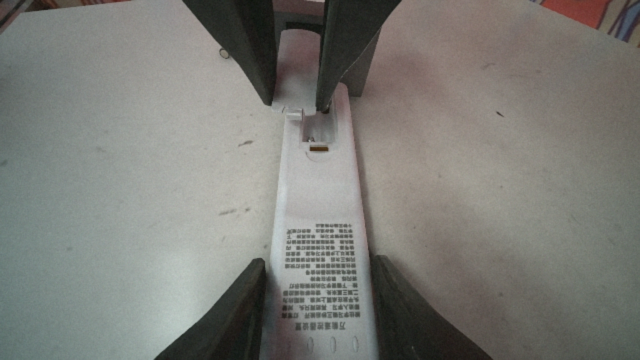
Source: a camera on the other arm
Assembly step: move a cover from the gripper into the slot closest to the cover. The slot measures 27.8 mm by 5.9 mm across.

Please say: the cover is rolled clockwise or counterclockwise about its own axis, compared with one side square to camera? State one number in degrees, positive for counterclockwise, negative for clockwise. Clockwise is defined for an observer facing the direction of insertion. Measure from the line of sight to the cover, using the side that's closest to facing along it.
6

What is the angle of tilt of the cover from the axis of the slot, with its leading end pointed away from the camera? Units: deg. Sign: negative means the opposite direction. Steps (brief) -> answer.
Leading end at [301, 31]
50 mm back along its center line: [295, 96]
If it were straight, that would be at [295, 75]
The difference has a component of 22.3 px farther from the camera
At about 1.63 px/mm, that's 22.3 / 1.63 = 13.7 mm
Its rear end leans asin(13.7 / 50) = 16° that way, so its leading end points closer to the camera
Final answer: -16
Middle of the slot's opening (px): [306, 28]
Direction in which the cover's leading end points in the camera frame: [0.05, -0.96, 0.27]
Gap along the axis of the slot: 8.7 mm
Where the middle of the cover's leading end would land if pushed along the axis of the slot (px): [302, 25]
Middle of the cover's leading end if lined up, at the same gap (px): [305, 34]
